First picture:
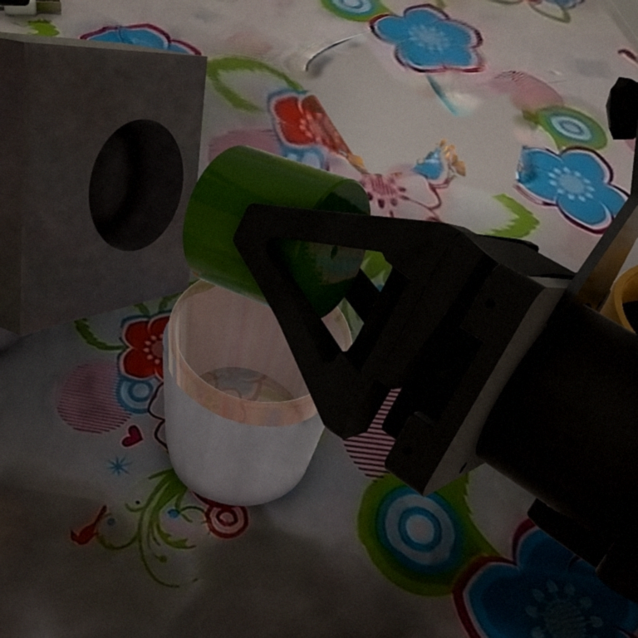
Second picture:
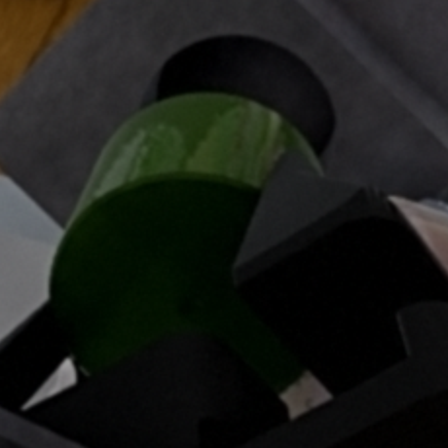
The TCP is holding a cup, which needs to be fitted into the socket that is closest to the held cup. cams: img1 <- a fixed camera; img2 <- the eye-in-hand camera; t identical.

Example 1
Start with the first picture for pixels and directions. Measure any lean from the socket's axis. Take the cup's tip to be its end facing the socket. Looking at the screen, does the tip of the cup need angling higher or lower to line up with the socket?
Lower
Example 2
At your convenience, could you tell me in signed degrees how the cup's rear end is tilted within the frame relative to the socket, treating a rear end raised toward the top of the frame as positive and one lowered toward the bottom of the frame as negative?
-4°
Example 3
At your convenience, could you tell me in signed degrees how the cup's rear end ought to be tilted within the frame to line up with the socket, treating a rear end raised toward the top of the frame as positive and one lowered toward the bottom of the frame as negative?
+4°
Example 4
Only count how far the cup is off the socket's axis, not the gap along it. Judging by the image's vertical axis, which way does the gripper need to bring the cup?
Up
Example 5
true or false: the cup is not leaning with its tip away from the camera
true
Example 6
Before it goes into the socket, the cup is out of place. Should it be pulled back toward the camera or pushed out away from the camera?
Pushed out
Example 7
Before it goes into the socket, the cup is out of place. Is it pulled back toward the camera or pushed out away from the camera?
Pulled back
